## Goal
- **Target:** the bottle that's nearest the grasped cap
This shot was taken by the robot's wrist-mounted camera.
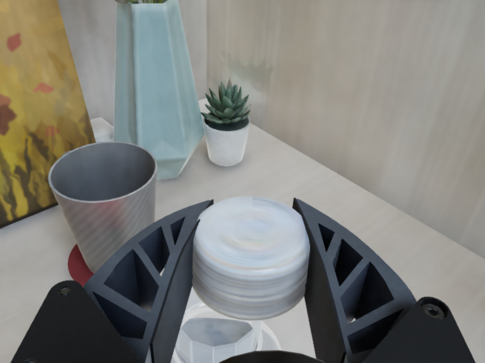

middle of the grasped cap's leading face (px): (249, 273)
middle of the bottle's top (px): (216, 309)
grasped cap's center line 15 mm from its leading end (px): (251, 241)
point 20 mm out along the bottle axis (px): (217, 275)
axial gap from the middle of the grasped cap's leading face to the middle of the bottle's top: 27.0 mm
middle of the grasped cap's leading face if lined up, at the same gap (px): (217, 262)
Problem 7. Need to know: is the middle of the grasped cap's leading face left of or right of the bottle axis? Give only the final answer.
right
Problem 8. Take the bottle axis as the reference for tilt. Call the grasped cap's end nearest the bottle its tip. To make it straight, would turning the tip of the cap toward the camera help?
No
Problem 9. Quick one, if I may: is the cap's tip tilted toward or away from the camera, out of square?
Toward
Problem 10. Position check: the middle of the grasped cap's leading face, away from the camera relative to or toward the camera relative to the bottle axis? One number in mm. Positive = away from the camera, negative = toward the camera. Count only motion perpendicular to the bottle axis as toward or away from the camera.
-4.6
